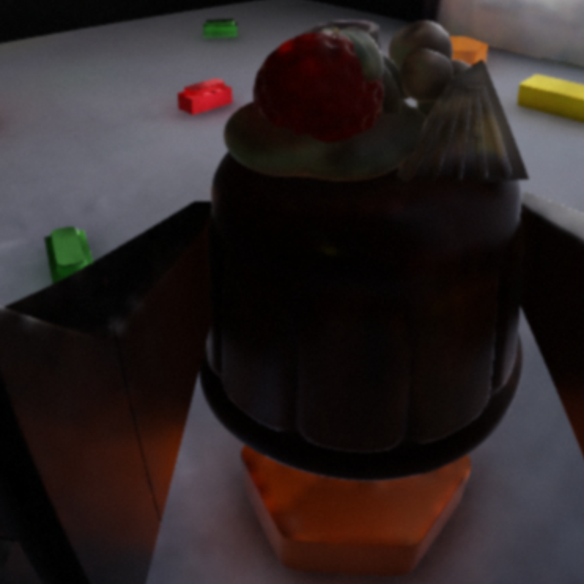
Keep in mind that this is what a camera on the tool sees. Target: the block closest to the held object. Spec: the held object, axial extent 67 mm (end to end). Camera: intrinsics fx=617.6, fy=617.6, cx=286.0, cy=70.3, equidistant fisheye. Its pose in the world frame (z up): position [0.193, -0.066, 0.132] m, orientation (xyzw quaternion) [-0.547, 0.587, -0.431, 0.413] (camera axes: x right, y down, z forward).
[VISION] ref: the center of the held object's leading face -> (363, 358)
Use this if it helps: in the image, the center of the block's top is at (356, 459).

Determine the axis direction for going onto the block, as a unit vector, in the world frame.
[0.00, 0.00, -1.00]
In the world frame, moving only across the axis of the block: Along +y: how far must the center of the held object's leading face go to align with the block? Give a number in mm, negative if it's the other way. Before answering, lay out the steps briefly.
Move right ≈ 0.5 mm, along [-0.22, -0.98, 0.00]
Move farther from the camera ≈ -3.5 mm, along [0.98, -0.22, 0.00]
y: 0.5 × -0.98 + -3.5 × -0.22 = 0.3 mm
=> 0.3
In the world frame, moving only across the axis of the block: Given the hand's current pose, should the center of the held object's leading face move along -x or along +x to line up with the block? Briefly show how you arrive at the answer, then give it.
Move right ≈ 0.5 mm, along [-0.22, -0.98, 0.00]
Move farther from the camera ≈ -3.5 mm, along [0.98, -0.22, 0.00]
x: 0.5 × -0.22 + -3.5 × 0.98 = -3.5 mm
=> -x
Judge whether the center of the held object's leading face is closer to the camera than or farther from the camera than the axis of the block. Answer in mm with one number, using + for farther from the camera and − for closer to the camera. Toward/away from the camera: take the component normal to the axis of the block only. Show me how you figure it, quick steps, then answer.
Lower end at (363, 358), block at (356, 459)
Gap along the axis ≈ 29.3 mm
Pushed straight on, it lands at (355, 447)
Its miss has a component of 11.7 px farther from the camera
Scale that way ≈ 3.31 px/mm
Offset = 11.7 / 3.31 = 3.5 mm
=> 3.5
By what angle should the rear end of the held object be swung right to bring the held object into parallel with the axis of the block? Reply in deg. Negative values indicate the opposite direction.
1
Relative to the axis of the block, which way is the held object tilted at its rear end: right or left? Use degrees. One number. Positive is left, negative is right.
1
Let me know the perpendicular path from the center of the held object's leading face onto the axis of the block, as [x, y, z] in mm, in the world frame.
[-3.6, 0.3, 0.0]
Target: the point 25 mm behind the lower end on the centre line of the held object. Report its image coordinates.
(368, 256)
